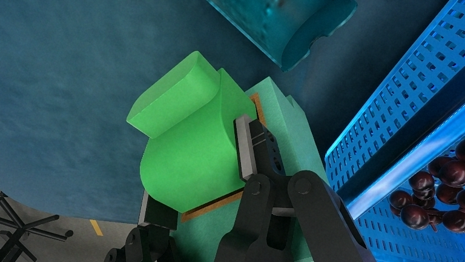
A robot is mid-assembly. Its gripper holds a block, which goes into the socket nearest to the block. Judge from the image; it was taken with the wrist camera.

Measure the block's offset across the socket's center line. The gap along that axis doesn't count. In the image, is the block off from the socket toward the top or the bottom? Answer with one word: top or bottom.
bottom
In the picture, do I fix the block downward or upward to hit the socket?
Fix it upward in the picture.
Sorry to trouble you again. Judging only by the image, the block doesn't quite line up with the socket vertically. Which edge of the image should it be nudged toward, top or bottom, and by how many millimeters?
Top, 1.5 mm
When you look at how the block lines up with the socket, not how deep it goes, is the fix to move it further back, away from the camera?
Yes
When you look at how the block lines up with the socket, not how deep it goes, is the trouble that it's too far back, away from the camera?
No
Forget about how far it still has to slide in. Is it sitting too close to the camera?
Yes
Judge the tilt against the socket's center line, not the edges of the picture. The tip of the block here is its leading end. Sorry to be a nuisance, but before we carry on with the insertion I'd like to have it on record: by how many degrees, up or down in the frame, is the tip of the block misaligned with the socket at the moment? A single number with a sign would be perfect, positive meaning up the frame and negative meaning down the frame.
-4°
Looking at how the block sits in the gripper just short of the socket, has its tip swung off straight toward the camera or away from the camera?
Its tip has swung 5° toward the camera.
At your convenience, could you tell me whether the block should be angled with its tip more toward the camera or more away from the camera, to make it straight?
Away
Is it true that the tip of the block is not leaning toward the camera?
No
